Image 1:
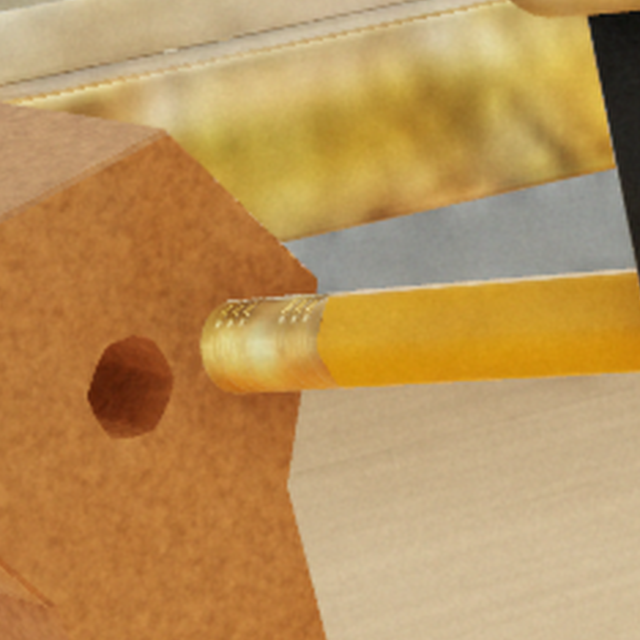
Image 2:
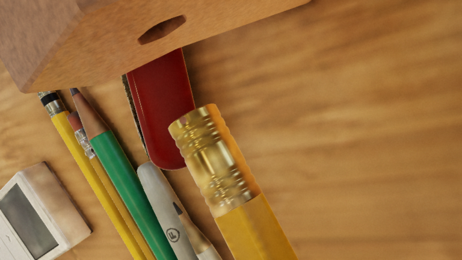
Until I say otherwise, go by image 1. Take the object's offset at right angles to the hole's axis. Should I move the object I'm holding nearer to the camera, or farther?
I should move it farther.
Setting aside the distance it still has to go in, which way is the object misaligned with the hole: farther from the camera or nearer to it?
Nearer
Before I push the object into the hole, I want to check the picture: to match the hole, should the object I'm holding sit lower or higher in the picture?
lower
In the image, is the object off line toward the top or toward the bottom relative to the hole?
Toward the top
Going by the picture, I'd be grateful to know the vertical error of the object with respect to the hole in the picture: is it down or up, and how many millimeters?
Up, 5 mm
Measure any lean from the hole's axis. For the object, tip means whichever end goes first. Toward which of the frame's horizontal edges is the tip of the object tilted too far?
Toward the bottom edge
